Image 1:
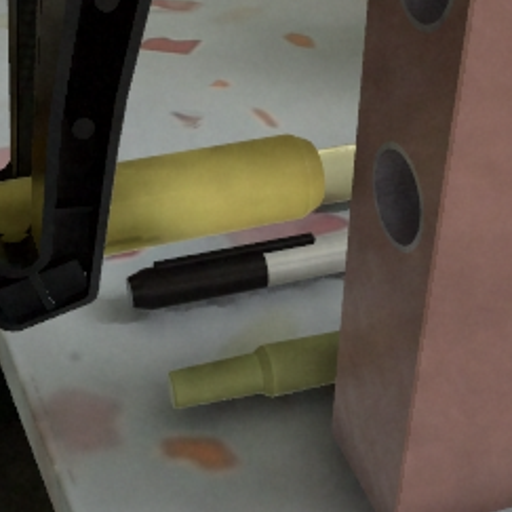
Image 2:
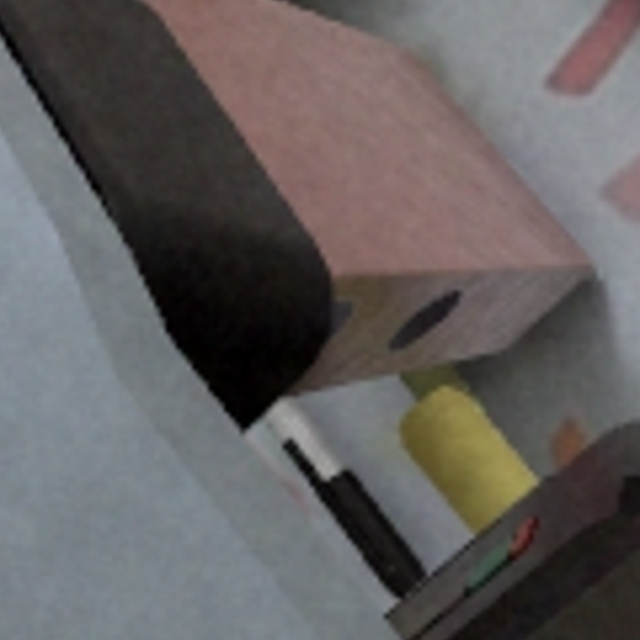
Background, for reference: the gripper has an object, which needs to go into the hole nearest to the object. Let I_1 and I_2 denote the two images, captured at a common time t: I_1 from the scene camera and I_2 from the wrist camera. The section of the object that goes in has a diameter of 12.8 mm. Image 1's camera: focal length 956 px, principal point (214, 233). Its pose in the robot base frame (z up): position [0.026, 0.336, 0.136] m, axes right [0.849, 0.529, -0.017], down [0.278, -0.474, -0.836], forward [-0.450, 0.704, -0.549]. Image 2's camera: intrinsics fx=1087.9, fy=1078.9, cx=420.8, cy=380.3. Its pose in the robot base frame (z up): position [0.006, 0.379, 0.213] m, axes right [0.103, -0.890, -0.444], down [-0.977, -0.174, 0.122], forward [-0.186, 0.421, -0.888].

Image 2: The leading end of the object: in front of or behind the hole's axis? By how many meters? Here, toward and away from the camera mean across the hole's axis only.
Behind, 0.0024 m
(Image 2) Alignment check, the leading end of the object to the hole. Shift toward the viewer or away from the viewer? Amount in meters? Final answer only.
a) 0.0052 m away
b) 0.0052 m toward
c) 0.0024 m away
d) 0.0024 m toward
d
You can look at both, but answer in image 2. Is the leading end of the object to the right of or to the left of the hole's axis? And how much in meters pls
Left, 0.0084 m
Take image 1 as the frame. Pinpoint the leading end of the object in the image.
(311, 173)
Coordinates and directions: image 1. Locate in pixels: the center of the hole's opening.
(396, 197)
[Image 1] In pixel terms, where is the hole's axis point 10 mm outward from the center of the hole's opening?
(333, 209)
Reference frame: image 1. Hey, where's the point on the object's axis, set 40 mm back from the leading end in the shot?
(46, 220)
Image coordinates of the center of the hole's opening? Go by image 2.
(424, 321)
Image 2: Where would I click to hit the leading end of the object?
(422, 406)
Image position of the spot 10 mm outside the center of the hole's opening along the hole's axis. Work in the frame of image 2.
(464, 371)
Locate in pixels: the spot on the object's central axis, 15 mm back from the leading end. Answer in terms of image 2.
(484, 481)
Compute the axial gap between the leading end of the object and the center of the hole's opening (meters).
0.0098 m
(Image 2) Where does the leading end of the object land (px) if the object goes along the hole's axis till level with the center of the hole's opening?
(384, 357)
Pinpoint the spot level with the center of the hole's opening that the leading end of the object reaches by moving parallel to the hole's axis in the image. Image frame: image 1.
(372, 162)
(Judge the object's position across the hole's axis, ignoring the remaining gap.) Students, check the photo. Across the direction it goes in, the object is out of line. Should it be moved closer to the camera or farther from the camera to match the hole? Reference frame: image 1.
Closer
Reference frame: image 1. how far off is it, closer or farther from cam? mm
farther, 6.5 mm
